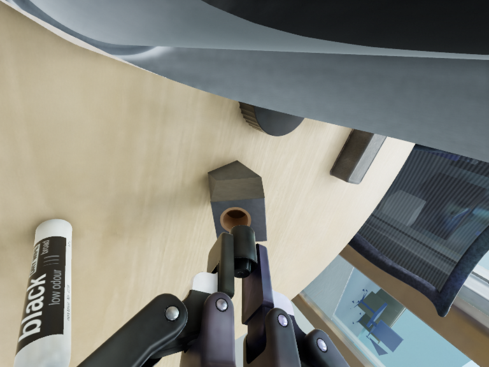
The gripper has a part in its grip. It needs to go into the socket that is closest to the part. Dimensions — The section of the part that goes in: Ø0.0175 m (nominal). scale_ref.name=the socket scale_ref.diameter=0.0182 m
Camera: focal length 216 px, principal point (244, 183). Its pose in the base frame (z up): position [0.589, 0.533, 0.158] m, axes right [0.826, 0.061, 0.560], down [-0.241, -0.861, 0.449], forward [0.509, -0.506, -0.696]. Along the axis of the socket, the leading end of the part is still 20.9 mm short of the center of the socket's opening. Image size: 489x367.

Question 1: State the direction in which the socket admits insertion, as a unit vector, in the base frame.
[0.57, -0.10, -0.82]

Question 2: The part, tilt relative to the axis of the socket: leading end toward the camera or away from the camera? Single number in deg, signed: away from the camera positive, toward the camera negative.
-13

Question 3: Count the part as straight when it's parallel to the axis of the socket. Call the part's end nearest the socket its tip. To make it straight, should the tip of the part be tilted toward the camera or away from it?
The tip should be tilted 13° away from the camera.

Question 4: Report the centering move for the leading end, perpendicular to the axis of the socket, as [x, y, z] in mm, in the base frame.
[-4.1, -5.4, -2.2]

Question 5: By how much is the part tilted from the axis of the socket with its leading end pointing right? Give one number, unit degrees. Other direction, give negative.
0

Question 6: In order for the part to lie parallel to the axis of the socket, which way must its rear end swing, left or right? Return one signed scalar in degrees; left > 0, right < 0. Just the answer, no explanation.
0

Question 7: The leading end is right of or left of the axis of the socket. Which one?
Right

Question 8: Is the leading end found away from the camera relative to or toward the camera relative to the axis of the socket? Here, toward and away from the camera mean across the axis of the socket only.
Toward

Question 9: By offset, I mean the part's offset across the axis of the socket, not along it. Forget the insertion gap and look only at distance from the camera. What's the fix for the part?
Move it away from the camera.

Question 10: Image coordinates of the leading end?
(242, 232)

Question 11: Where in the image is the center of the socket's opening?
(235, 220)

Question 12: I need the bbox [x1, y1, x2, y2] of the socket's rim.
[223, 209, 248, 230]

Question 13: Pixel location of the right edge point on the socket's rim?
(248, 221)

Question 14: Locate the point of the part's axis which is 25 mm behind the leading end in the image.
(240, 270)

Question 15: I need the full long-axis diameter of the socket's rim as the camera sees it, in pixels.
25 px

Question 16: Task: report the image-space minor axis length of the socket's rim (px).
21 px

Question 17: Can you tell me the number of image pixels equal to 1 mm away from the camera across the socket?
1.2

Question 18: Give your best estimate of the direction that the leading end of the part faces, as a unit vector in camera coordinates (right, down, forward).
[0.02, -0.61, 0.79]

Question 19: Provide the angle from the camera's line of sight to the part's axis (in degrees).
51°

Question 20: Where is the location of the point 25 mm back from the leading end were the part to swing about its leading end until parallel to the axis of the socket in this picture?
(241, 263)

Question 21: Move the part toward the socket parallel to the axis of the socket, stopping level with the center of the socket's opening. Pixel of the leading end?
(242, 214)

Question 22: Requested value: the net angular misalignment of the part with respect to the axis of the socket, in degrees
13°
